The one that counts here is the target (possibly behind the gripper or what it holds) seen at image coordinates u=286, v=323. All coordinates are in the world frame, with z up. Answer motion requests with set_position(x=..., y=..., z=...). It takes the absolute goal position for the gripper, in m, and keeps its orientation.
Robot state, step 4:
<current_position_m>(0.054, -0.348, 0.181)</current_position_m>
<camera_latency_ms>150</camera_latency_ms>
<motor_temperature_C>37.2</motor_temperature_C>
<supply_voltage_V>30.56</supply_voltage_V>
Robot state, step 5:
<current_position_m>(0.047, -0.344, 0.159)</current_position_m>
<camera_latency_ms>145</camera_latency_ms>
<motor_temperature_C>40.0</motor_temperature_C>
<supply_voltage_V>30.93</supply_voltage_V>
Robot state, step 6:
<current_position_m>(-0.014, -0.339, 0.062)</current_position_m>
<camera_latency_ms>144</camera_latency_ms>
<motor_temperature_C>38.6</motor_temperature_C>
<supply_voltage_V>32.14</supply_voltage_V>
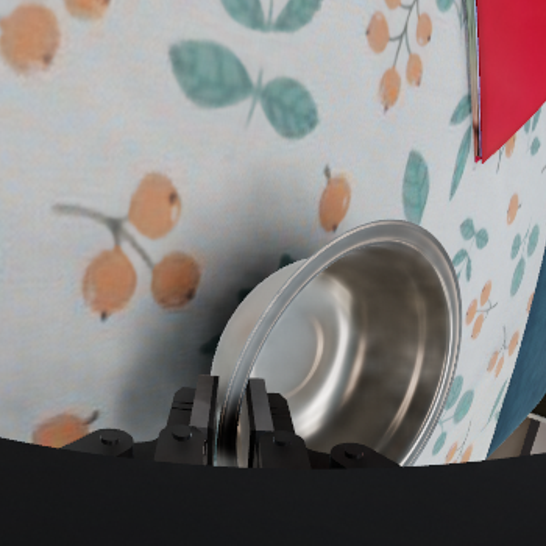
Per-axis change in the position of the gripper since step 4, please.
(-0.068, 0.009, -0.119)
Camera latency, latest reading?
144 ms
